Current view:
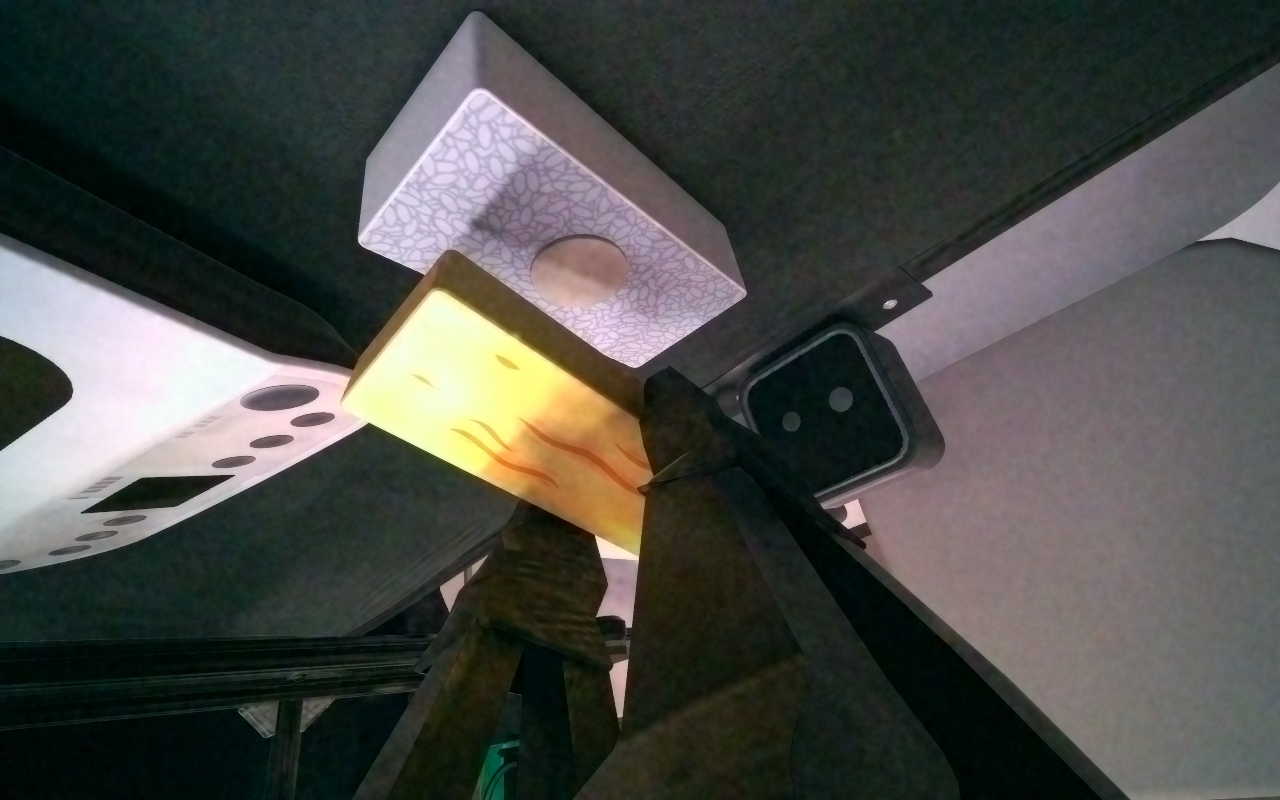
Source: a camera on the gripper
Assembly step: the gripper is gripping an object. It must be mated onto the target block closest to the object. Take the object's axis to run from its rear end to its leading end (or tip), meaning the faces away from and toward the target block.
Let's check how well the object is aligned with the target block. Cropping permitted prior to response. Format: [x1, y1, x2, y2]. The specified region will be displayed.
[360, 60, 940, 640]
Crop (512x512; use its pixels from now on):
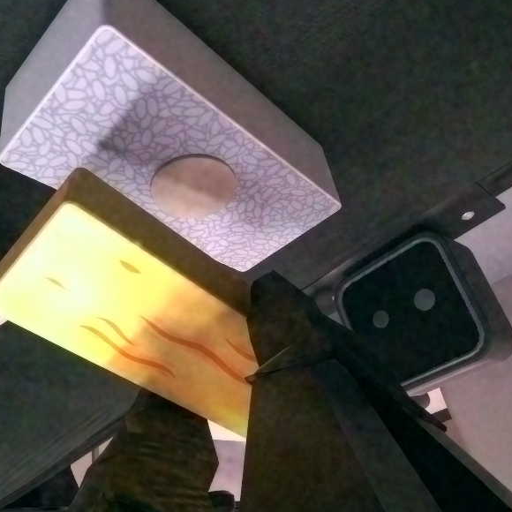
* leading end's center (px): (214, 327)
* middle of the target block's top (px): (194, 190)
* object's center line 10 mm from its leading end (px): (216, 366)
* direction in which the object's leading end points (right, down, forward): [-0.07, -0.66, 0.75]
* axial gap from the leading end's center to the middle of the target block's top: 32 mm
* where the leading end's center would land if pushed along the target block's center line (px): (195, 203)
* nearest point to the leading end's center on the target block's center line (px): (213, 317)
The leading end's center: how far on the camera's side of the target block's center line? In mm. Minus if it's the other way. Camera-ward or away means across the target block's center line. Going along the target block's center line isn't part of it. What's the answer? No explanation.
-4
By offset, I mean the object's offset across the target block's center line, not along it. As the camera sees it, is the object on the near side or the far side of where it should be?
the far side
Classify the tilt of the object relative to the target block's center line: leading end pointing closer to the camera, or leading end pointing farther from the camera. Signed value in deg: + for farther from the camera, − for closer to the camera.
18.5
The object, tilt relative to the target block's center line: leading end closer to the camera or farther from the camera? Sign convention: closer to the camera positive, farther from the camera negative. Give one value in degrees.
-18.5
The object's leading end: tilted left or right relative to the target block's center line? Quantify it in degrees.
right, 4.7°
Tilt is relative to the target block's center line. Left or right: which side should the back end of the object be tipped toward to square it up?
Right
